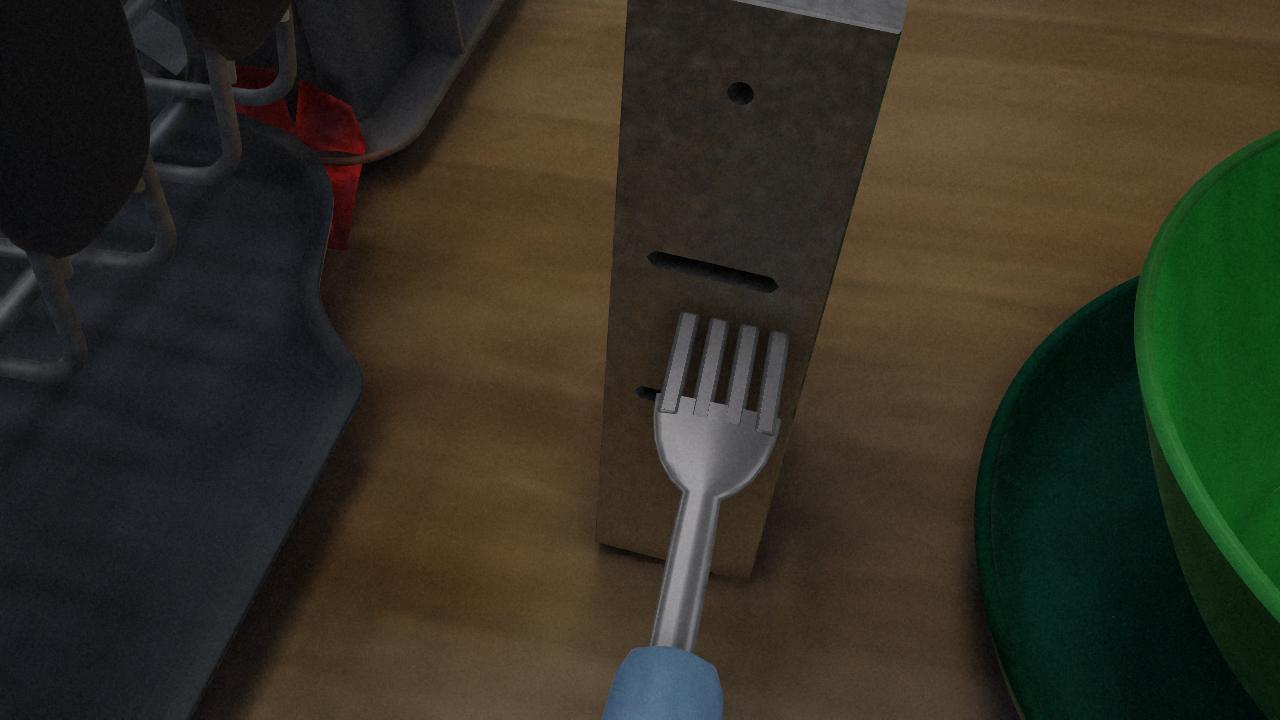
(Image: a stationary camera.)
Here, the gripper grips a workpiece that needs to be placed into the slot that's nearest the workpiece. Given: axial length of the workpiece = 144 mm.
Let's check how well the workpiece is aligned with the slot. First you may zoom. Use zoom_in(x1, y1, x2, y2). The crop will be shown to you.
zoom_in(450, 110, 1060, 720)
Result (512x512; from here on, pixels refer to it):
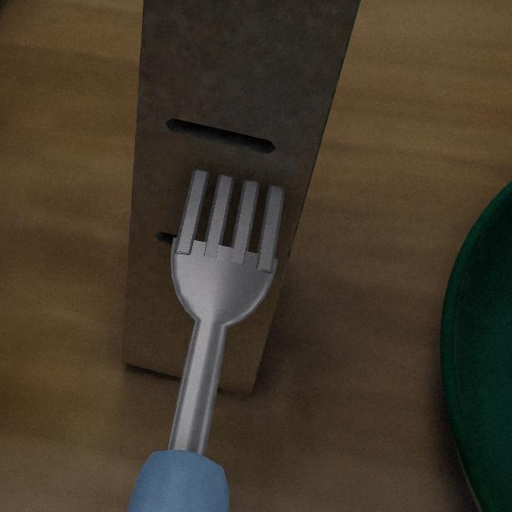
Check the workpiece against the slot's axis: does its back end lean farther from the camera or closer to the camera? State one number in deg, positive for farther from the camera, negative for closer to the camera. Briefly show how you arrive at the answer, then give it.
If it were straight, the workpiece would be seen about 48° from end-on
It's seen about 50° from end-on
Its back end leans 50 - 48 = 2° farther from the camera, so its leading end points closer to the camera
=> 2
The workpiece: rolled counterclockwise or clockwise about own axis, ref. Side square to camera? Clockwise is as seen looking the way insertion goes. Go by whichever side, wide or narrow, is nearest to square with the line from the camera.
Clockwise
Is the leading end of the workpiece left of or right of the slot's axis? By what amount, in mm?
Right, 5.7 mm
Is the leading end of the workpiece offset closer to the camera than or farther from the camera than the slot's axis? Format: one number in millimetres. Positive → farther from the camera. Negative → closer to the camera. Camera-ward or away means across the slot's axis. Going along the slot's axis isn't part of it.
8.2
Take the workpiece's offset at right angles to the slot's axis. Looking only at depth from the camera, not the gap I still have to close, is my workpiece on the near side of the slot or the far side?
It's on the far side.
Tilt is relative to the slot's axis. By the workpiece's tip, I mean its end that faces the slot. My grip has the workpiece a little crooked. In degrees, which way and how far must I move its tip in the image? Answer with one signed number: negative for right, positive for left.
-4°
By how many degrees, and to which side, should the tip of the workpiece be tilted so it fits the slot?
4° to the right
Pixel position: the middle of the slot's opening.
(220, 135)
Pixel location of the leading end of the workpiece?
(239, 179)
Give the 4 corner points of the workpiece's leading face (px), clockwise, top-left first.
(194, 167), (285, 186), (284, 191), (193, 172)
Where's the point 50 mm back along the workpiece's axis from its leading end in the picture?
(192, 421)
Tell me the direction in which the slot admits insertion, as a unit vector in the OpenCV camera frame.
[0.26, -0.73, 0.63]
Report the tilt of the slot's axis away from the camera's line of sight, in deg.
45 deg
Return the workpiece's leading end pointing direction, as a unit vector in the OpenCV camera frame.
[0.19, -0.77, 0.60]
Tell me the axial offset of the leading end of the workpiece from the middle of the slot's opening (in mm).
1.4 mm
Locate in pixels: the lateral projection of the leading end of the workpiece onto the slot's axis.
(218, 141)
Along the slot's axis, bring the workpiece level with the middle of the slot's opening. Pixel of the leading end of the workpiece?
(240, 173)
